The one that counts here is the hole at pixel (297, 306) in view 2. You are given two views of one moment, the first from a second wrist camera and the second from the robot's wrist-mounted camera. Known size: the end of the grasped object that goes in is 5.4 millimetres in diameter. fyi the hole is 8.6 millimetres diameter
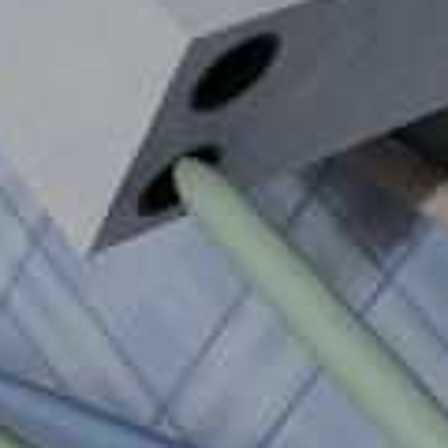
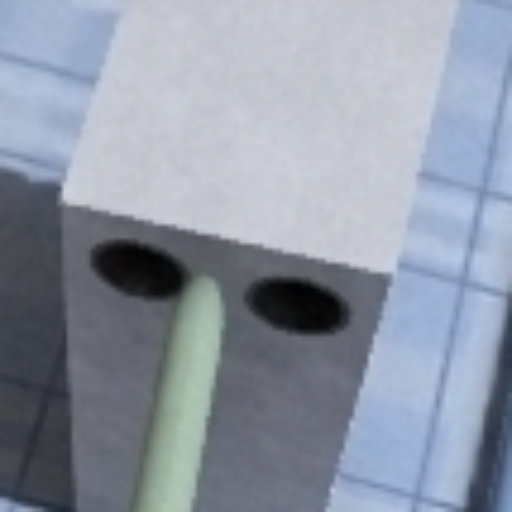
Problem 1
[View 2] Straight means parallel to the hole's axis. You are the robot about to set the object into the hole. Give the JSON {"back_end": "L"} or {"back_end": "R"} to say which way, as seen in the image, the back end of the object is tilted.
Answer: {"back_end": "R"}
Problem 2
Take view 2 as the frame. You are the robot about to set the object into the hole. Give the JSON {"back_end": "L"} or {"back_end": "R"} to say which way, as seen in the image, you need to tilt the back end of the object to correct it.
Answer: {"back_end": "L"}
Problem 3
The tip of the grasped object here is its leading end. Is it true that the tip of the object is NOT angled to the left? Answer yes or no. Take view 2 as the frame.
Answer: no
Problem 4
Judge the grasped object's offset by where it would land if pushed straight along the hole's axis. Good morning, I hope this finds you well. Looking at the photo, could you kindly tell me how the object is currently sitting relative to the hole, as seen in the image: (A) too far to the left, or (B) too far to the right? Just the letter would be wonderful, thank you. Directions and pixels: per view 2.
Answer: A
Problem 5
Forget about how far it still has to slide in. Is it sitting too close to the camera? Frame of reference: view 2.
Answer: Yes
